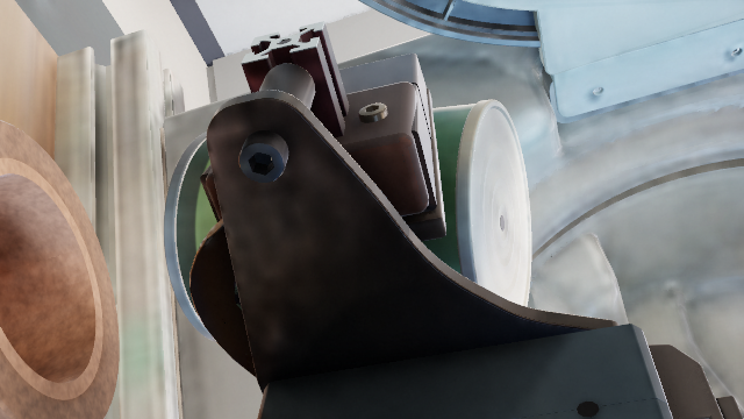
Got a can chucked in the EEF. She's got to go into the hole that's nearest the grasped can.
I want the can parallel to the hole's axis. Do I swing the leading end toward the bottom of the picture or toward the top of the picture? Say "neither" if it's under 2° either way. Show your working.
Leading end at (227, 236)
50 mm back along its center line: (464, 224)
If it were straight, that would be at (464, 164)
The difference has a component of 53.5 px toward the bottom of the picture
At about 5.27 px/mm, that's 53.5 / 5.27 = 10.2 mm
Its rear end leans asin(10.2 / 50) = 12° that way, so its leading end points toward the top of the picture
So: down
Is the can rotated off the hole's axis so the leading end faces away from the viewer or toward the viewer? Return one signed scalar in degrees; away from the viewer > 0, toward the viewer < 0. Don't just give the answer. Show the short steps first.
If it were straight, the can would be seen about 76° from end-on
It's seen about 58° from end-on
Its rear end leans 76 - 58 = 18° toward the viewer, so its leading end points away from the viewer
So: 18
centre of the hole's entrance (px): (42, 277)
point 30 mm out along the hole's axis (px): (178, 236)
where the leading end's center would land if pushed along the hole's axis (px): (46, 290)
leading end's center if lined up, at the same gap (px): (224, 222)
